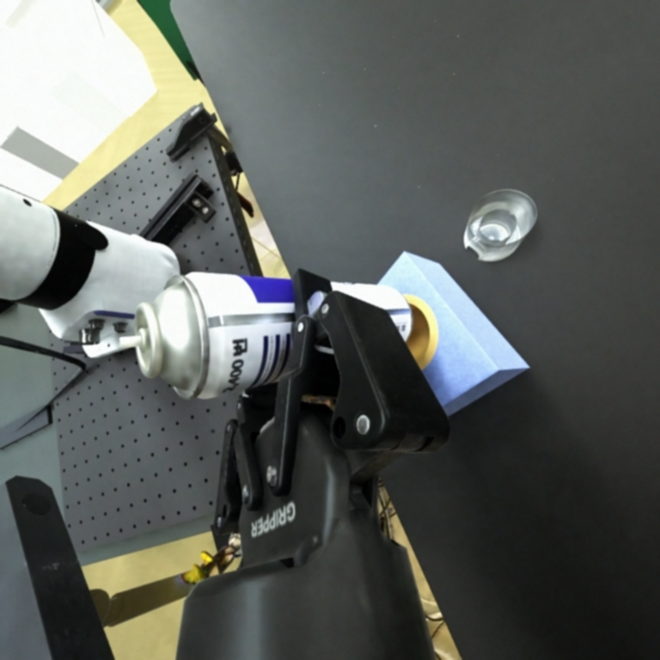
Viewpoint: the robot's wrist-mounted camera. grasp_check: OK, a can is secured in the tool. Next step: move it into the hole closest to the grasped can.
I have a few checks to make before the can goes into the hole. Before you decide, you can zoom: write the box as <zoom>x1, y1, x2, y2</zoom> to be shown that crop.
<zoom>70, 80, 460, 470</zoom>
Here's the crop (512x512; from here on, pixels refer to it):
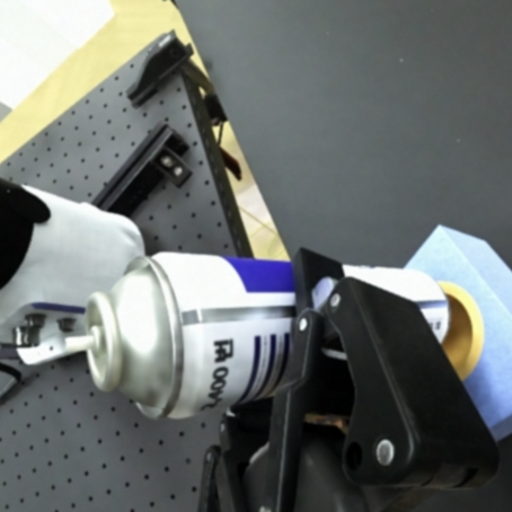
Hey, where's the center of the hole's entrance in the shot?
[434, 335]
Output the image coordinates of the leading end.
[411, 315]
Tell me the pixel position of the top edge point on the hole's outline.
[438, 291]
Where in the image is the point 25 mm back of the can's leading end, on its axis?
[389, 317]
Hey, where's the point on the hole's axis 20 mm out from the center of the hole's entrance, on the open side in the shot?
[415, 333]
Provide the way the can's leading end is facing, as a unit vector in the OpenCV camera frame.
[0.70, -0.07, 0.71]
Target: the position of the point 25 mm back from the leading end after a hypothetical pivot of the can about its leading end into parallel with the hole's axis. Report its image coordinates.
[384, 312]
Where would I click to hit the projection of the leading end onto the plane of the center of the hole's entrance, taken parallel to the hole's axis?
[432, 317]
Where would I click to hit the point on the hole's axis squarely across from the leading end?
[413, 333]
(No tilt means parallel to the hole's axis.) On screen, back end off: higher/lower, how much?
Lower, 6.5°
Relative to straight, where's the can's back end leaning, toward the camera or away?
It's leaning toward the camera.
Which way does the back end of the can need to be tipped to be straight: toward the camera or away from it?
The back end needs to be tipped away from the camera.
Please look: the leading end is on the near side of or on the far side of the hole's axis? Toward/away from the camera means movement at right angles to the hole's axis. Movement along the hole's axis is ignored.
far side
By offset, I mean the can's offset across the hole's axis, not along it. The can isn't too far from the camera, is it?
Yes, it is.
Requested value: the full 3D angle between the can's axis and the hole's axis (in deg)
10.7
